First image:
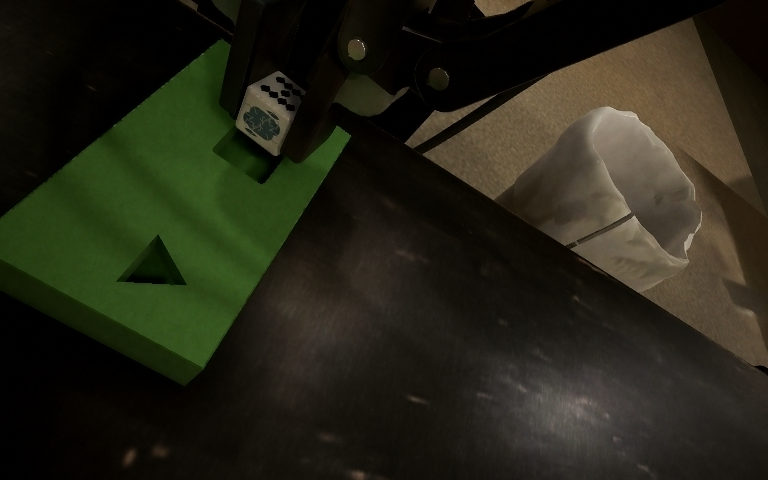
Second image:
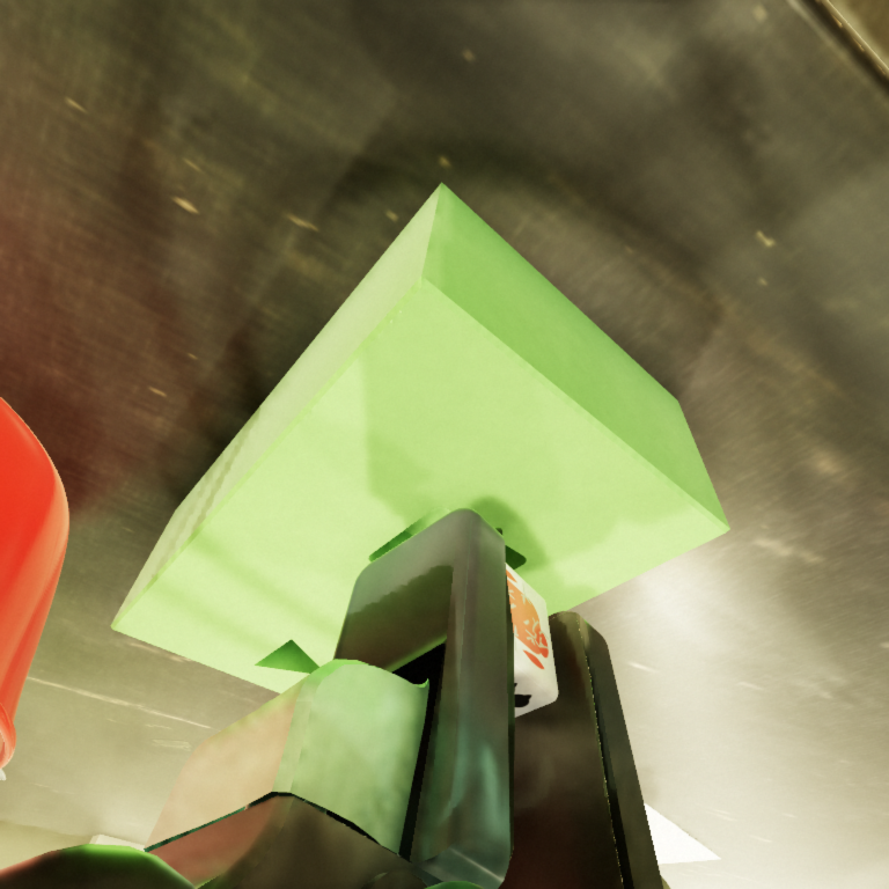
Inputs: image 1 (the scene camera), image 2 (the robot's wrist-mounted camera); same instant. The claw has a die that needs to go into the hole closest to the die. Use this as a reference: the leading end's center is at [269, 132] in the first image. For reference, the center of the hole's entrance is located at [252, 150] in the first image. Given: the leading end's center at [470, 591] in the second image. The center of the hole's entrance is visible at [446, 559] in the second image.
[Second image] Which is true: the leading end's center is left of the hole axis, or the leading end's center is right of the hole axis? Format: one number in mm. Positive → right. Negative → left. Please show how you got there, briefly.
Leading end at [470, 591], hole at [446, 559]
Gap along the axis ≈ 7.0 mm
Pushed straight in, it lands at [471, 551]
Its miss has a component of 25.0 px right
Scale that way ≈ 6.45 px/mm
Offset = 25.0 / 6.45 = 3.9 mm
So: 3.9
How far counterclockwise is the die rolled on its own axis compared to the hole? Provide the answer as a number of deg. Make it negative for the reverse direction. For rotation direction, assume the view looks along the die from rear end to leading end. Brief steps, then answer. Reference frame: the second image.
Across its leading end, its midline runs from [429, 613] to [515, 567]
Matched to the hole, that would run from [434, 617] to [509, 562]
So it's rolled about 9° clockwise
So: -9
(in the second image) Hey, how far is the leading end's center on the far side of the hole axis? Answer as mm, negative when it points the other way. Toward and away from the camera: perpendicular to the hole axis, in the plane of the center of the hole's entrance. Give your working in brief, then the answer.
The second image: leading end at [470, 591], hole at [446, 559]
The first image: leading end at [269, 132], hole at [252, 150]
Let g be the gap along the axis, d the offset away from the second image's camera, and s the offset to the right in the second image
s ≈ 3.9 mm
In the second image it looks 4.2 mm out along the axis: 0.81 g + 0.59 d - 0.02 s = 4.2
In the first image it looks 7.5 mm out along the axis: 0.62 g - 0.69 d + 0.38 s = 7.5
Solving: g = 7.0 mm, d = -2.4 mm
So: -2.4
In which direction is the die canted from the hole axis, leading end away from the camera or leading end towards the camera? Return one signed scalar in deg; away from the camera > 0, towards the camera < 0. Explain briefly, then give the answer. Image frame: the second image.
If it were straight, the die would be seen about 57° from end-on
It's seen about 48° from end-on
Its rear end leans 57 - 48 = 9° towards the camera, so its leading end points away from the camera
So: 9
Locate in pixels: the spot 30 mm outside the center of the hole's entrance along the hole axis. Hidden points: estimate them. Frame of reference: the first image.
[282, 88]
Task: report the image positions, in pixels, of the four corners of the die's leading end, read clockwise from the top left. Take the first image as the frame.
[232, 126], [263, 107], [302, 137], [275, 159]
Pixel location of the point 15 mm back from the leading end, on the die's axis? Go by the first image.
[283, 96]
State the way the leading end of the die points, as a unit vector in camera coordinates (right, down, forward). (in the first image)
[-0.47, 0.54, 0.70]
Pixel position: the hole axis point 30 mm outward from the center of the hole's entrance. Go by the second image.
[430, 771]
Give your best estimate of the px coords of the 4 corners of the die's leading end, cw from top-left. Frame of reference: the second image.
[392, 583], [479, 532], [548, 598], [463, 641]
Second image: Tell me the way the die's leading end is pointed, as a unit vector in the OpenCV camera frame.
[0.05, -0.54, 0.84]
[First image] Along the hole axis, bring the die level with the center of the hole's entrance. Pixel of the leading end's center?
[262, 145]
